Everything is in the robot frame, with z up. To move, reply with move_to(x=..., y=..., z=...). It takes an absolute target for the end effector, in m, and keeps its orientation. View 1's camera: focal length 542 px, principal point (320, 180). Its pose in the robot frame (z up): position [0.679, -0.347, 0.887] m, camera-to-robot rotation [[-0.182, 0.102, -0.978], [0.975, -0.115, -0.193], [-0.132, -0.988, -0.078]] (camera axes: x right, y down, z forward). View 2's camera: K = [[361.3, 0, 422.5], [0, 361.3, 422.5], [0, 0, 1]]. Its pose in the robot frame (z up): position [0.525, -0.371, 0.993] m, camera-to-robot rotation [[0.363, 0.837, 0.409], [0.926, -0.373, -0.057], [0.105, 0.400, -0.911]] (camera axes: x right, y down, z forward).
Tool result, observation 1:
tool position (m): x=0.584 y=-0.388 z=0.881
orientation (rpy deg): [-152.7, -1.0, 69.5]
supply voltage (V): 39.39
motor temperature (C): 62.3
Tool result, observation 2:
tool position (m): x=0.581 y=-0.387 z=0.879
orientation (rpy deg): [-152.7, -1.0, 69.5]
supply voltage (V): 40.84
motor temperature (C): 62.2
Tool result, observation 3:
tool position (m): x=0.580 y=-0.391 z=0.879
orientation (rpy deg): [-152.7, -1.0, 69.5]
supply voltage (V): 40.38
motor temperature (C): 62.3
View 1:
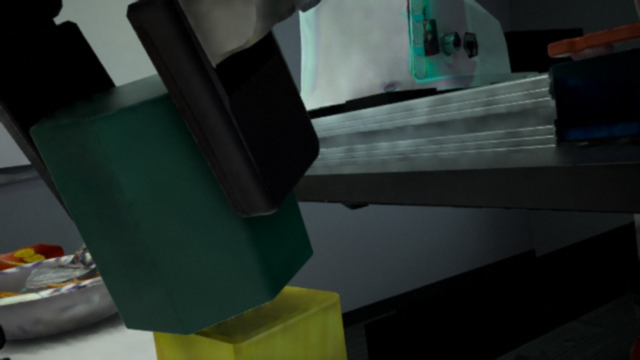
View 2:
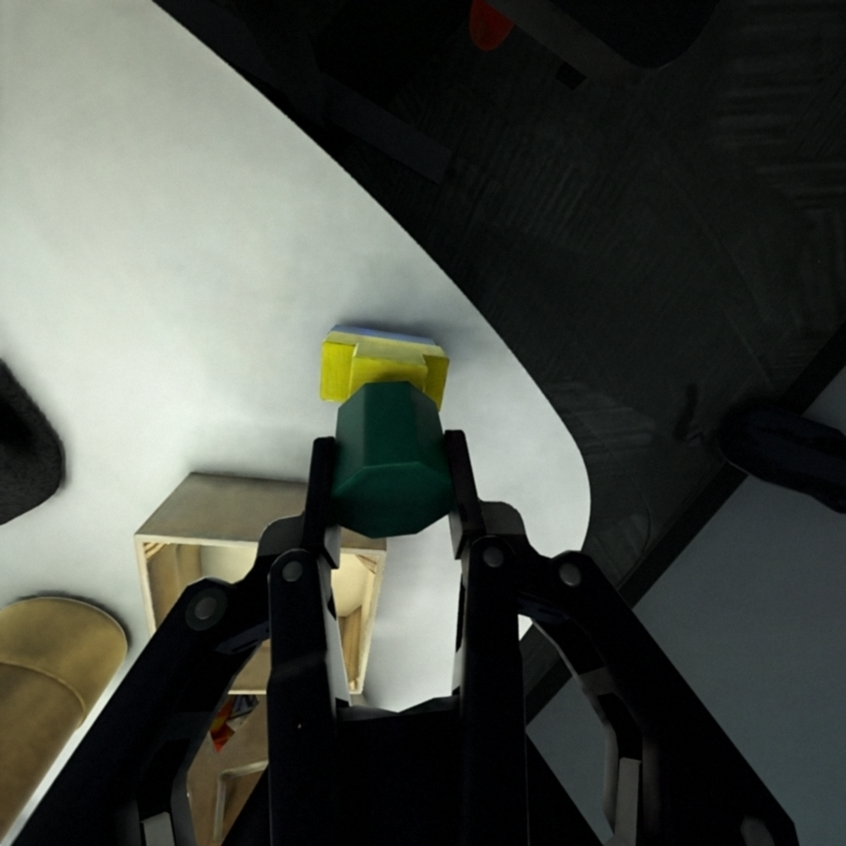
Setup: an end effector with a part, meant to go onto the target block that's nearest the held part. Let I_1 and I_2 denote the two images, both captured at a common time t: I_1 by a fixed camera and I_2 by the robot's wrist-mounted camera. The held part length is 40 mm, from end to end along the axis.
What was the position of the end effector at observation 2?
x=0.581 y=-0.387 z=0.879
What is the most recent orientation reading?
[-152.7, -1.0, 69.5]
